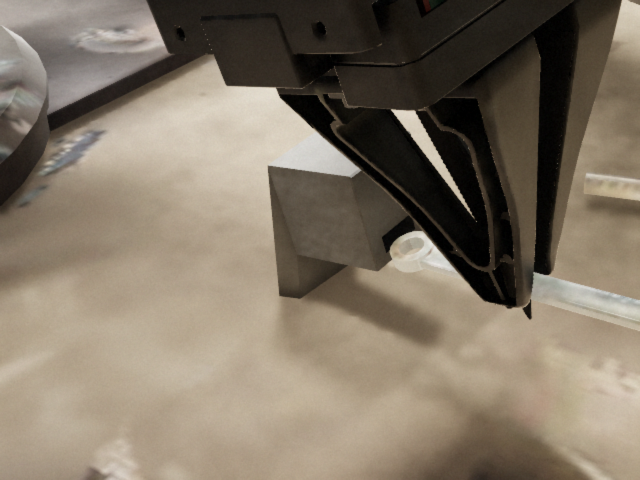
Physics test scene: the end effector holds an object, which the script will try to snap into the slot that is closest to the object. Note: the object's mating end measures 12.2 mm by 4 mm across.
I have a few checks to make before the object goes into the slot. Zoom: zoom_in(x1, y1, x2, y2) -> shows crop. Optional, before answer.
zoom_in(310, 170, 450, 310)
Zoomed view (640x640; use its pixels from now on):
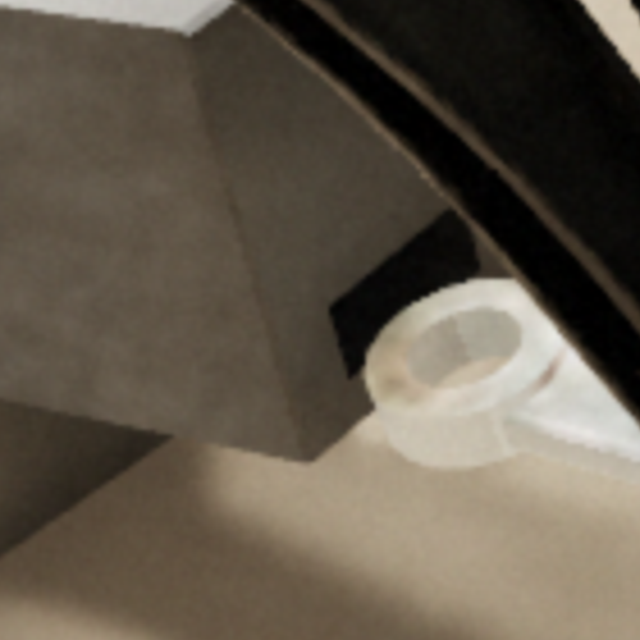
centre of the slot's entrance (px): [406, 287]
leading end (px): [395, 351]
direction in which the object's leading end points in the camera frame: [-0.71, -0.20, 0.68]
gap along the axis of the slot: 4 mm
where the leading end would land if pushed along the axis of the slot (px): [349, 342]
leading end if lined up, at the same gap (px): [451, 295]
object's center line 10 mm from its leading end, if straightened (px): [524, 375]
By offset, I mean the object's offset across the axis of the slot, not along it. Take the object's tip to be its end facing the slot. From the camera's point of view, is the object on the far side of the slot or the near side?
The near side
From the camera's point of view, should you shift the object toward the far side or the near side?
The far side
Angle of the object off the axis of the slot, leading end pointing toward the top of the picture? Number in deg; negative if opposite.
4
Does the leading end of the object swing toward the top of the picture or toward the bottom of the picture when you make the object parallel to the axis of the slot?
down
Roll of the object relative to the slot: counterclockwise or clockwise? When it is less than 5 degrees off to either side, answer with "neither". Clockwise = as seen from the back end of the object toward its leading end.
counterclockwise
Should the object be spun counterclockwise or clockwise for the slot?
Clockwise
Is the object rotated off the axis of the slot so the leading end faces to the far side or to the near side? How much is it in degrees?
1 degree to the near side
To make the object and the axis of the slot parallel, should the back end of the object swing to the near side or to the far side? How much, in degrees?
1 degree to the near side
